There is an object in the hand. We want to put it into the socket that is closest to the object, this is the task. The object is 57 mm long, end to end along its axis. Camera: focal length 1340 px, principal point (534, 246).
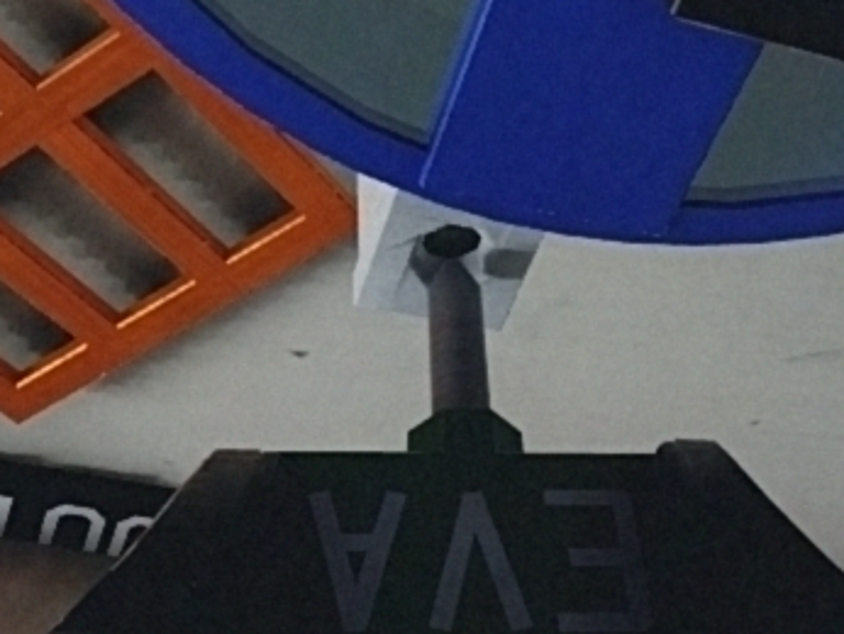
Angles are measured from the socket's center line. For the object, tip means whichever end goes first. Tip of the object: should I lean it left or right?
Left.
